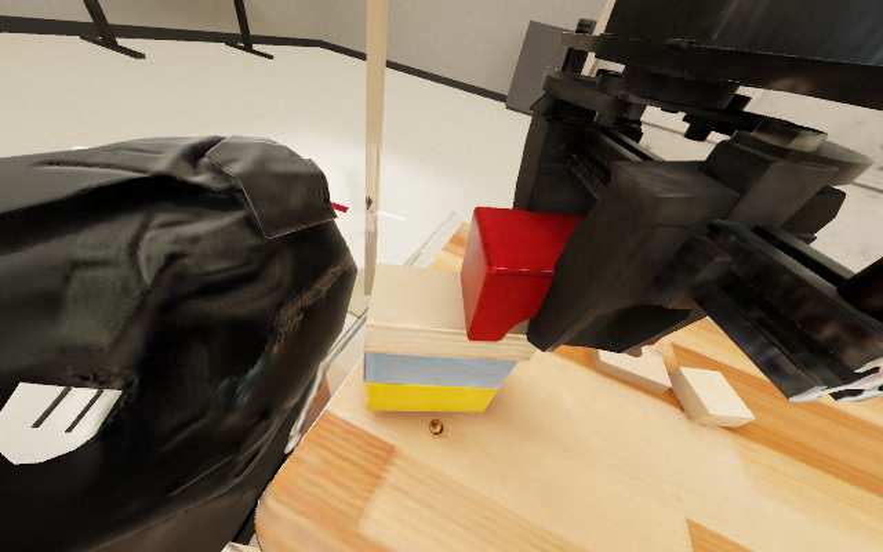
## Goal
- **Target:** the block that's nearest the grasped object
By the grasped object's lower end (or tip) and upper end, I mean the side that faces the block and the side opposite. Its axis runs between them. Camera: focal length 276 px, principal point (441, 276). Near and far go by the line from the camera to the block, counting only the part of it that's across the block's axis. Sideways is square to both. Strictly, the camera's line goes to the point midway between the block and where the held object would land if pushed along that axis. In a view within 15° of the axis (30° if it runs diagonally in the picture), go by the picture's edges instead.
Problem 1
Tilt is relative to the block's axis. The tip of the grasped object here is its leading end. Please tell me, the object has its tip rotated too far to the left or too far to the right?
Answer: Too far to the right.
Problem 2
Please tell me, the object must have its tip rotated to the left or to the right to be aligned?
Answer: To the left.
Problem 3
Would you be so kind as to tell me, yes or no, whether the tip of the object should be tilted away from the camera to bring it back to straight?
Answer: No
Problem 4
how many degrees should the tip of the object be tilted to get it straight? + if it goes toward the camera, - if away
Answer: +3°
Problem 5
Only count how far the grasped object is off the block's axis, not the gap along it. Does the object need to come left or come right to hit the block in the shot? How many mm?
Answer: Left, 29.6 mm
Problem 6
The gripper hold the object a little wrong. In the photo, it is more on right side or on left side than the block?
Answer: Right side
